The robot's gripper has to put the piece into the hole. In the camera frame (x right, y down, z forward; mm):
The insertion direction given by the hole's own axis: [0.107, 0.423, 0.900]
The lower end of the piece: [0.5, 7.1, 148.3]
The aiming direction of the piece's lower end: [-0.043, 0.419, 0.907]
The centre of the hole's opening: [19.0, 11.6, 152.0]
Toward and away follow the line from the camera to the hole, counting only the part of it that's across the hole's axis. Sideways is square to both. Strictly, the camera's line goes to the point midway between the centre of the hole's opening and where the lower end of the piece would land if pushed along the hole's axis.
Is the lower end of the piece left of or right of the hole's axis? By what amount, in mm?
left, 17.4 mm
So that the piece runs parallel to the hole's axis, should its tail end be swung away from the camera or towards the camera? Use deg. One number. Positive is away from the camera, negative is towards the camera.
1
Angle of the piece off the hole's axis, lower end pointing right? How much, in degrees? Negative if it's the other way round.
-9
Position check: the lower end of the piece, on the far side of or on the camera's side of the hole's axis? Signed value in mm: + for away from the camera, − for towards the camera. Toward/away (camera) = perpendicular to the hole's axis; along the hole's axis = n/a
4.2
